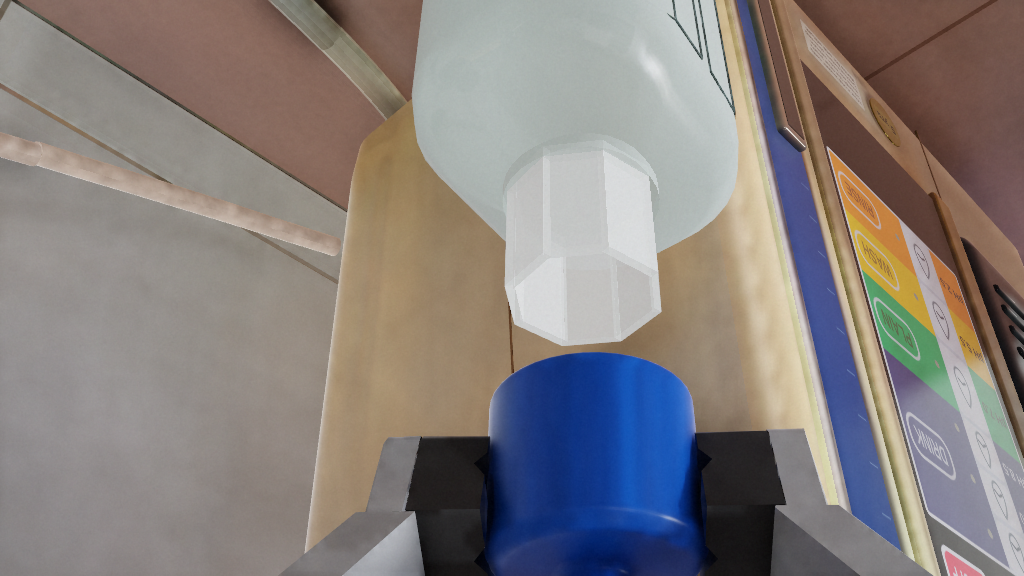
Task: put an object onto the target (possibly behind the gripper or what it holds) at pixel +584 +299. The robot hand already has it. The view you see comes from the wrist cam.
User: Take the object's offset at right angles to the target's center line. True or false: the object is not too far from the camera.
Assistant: False
